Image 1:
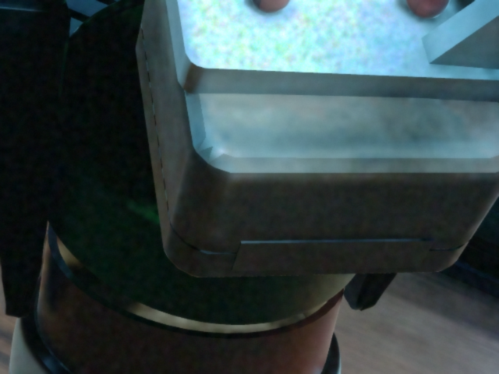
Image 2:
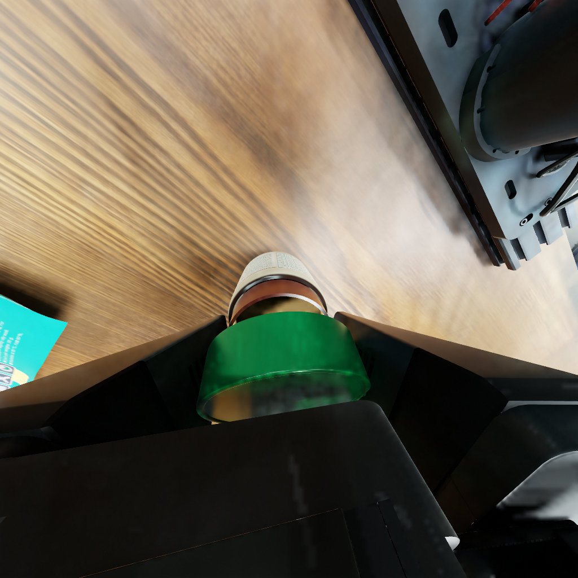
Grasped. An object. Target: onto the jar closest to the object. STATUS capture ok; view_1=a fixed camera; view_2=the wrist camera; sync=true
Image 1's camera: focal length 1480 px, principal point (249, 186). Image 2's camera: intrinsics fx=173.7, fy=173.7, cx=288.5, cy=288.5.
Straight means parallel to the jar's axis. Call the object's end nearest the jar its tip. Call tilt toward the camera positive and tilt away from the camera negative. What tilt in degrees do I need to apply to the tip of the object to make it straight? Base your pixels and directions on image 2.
-18°

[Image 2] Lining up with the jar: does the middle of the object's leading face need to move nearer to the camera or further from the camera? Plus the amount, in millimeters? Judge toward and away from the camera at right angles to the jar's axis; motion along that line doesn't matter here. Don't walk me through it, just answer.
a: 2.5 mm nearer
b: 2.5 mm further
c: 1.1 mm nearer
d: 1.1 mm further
b

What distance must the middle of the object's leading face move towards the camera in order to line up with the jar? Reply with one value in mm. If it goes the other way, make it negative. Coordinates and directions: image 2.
-2.5

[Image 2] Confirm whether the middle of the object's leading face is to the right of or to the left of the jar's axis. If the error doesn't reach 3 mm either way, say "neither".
neither
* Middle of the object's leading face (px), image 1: (207, 182)
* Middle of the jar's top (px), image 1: (198, 247)
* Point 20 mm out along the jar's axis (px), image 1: (216, 159)
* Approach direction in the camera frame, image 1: [-0.18, 0.85, 0.49]
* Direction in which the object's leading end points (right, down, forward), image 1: [-0.25, 0.65, 0.72]
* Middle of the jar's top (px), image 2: (281, 340)
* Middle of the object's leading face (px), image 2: (282, 356)
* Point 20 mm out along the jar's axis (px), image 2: (284, 371)
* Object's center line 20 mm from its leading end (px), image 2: (287, 404)
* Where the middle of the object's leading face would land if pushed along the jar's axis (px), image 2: (280, 337)
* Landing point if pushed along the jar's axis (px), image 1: (195, 240)
